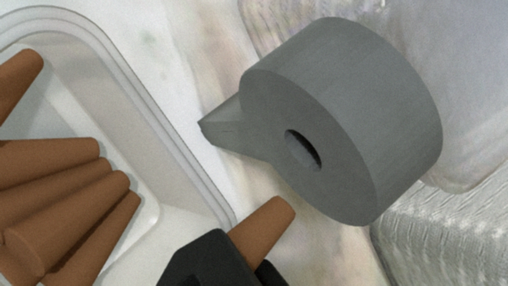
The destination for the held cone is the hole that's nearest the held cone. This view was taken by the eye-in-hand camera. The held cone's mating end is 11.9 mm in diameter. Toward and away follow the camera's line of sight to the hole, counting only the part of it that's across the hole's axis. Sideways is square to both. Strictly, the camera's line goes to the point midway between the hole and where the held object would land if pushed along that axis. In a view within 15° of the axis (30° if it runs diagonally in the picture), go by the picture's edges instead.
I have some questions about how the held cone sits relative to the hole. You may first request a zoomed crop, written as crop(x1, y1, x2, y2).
crop(230, 70, 410, 250)
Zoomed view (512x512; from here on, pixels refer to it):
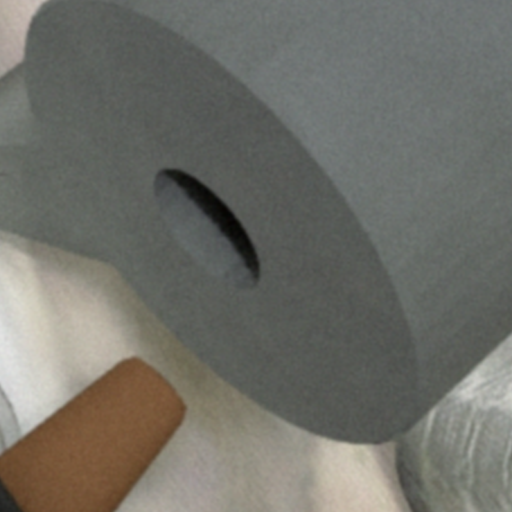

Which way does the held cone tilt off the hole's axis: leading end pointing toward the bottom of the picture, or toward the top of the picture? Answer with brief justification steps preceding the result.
Leading end at [162, 380]
10 mm back along its center line: [84, 459]
If it were straight, that would be at [82, 450]
The difference has a component of 9.2 px toward the bottom of the picture
At about 11.32 px/mm, that's 9.2 / 11.32 = 0.8 mm
Its rear end leans asin(0.8 / 10) = 5° that way, so its leading end points toward the top of the picture
Final answer: up

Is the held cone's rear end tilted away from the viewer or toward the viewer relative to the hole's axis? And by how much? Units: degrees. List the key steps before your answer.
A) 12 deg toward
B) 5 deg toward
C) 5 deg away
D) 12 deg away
If it were straight, the held cone would be seen about 71° from end-on
It's seen about 83° from end-on
Its rear end leans 83 - 71 = 12° away from the viewer, so its leading end points toward the viewer
Final answer: D

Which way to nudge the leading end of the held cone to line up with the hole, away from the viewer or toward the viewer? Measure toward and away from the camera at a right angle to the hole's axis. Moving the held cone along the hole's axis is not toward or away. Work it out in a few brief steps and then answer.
Leading end at [162, 380], hole at [206, 229]
Gap along the axis ≈ 13.9 mm
Pushed straight in, it lands at [269, 288]
Its miss has a component of 9.5 px toward the viewer
Scale that way ≈ 4.29 px/mm
Offset = 9.5 / 4.29 = 2.2 mm
Final answer: away
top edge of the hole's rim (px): [157, 172]
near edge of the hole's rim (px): [228, 207]
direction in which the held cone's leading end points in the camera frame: [0.71, -0.69, 0.16]
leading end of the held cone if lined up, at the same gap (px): [99, 318]
